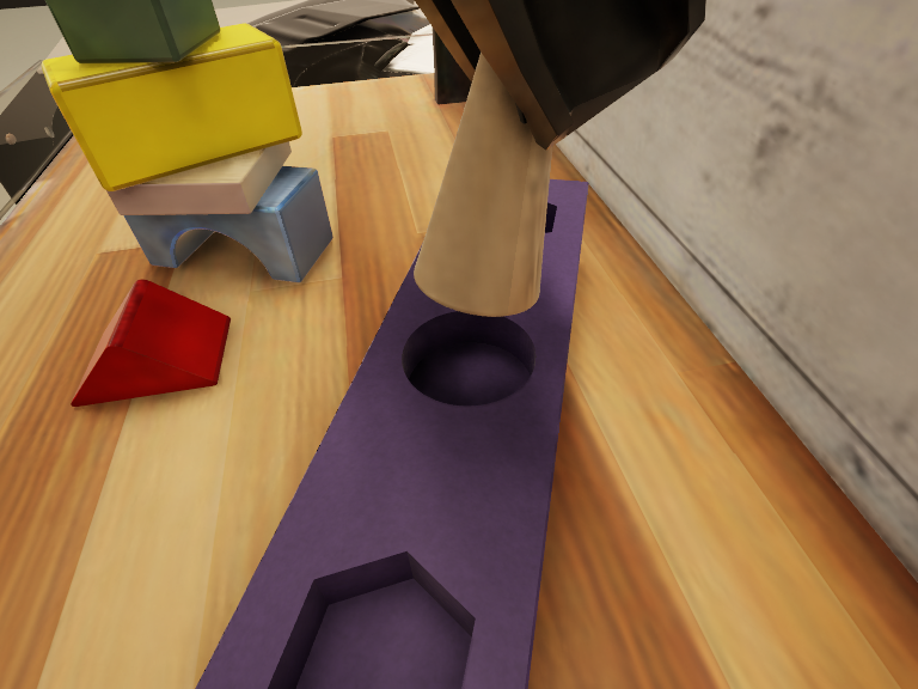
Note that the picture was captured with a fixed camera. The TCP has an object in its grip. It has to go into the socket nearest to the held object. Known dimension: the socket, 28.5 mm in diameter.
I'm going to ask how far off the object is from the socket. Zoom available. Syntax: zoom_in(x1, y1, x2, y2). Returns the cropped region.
zoom_in(270, 0, 740, 470)
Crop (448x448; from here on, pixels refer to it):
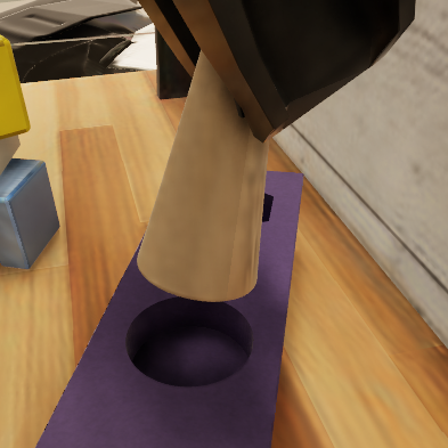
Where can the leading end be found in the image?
(196, 270)
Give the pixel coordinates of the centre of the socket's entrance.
(189, 337)
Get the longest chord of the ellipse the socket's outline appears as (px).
128
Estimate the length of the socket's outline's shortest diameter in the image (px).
91
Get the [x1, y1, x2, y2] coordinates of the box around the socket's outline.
[125, 295, 253, 386]
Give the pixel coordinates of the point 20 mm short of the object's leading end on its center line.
(216, 170)
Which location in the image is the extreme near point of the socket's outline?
(190, 386)
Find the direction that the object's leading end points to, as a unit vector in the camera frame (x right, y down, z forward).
[-0.16, 0.81, 0.56]
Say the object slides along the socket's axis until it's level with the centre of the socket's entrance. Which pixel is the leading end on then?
(197, 335)
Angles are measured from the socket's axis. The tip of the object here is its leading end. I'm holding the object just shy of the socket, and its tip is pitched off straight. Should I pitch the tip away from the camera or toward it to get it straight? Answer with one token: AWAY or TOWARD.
AWAY
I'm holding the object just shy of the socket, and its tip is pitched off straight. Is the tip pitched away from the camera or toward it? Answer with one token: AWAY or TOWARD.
TOWARD
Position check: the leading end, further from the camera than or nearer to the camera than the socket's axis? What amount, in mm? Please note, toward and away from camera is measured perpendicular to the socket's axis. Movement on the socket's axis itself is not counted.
0.4 mm further
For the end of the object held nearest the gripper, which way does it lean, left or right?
right
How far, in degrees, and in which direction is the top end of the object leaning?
11° to the right
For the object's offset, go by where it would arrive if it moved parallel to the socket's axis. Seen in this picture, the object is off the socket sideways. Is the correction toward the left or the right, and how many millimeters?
Toward the left, 1.9 mm
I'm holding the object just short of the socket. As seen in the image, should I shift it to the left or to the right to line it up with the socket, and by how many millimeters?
To the left, 1.9 mm
